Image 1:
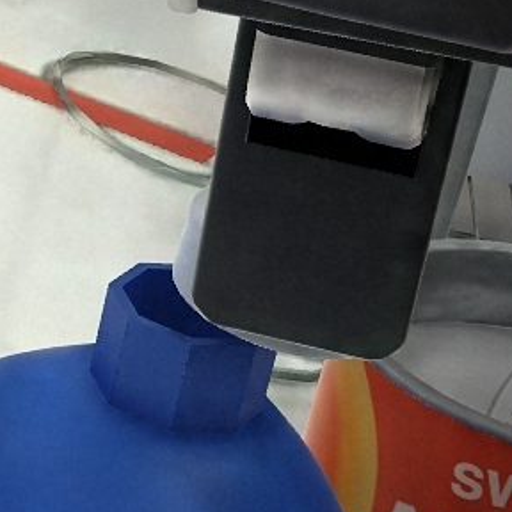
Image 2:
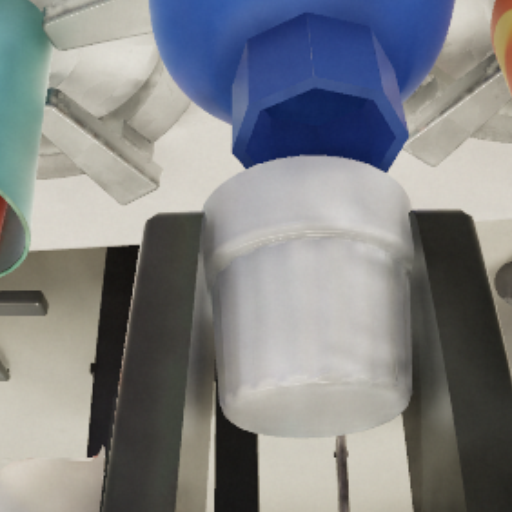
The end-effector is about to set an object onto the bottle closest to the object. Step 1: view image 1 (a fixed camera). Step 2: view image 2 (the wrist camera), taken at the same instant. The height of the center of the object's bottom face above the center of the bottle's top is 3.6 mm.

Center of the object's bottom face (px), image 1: (281, 301)
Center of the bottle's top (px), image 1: (197, 302)
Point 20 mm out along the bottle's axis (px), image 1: (237, 138)
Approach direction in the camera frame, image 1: [-0.17, 0.89, 0.42]
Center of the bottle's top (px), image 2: (321, 144)
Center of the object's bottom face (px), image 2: (306, 220)
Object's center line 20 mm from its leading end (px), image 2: (314, 381)
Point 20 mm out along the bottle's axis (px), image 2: (337, 303)
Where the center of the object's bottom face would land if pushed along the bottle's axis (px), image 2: (304, 195)
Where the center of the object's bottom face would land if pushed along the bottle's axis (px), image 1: (273, 330)
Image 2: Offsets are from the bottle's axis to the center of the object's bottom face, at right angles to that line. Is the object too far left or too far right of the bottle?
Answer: left
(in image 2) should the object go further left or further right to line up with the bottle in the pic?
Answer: further right
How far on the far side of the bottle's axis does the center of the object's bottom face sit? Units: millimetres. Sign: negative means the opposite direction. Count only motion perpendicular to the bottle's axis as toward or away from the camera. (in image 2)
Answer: 8.6
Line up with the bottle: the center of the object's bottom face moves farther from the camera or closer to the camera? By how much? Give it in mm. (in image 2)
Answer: Closer, 8.6 mm
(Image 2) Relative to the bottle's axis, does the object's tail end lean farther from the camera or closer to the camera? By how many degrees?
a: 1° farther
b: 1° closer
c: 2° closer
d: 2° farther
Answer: d
